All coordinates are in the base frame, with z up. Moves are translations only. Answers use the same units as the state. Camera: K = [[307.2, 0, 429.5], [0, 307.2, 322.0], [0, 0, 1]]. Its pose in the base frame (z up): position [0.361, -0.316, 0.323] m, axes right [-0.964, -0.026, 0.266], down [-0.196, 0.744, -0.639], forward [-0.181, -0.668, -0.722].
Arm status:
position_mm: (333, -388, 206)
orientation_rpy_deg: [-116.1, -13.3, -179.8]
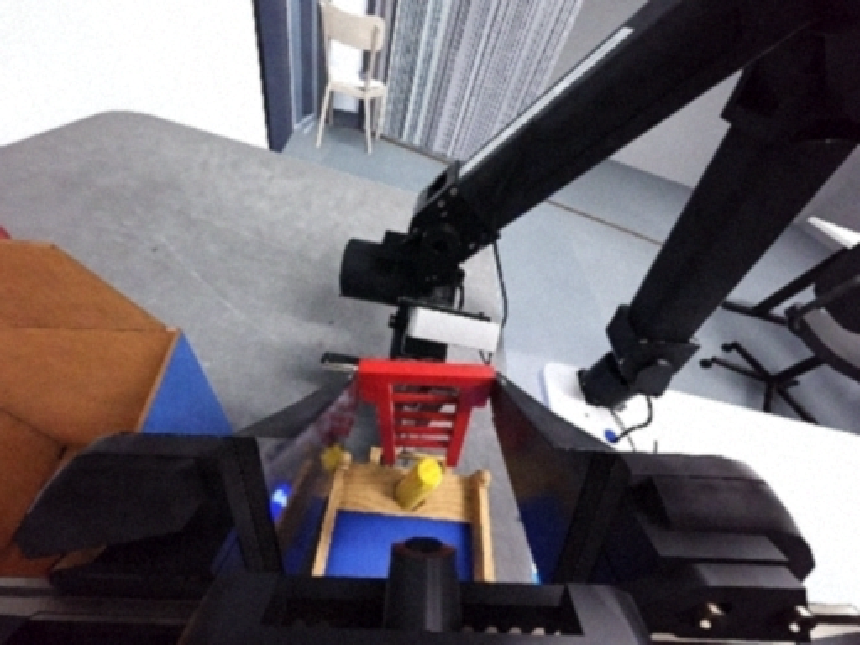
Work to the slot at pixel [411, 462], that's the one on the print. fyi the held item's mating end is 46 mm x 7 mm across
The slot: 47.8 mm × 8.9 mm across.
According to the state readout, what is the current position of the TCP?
(333, -388, 206)

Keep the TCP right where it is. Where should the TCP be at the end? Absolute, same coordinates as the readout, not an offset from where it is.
(333, -388, 206)
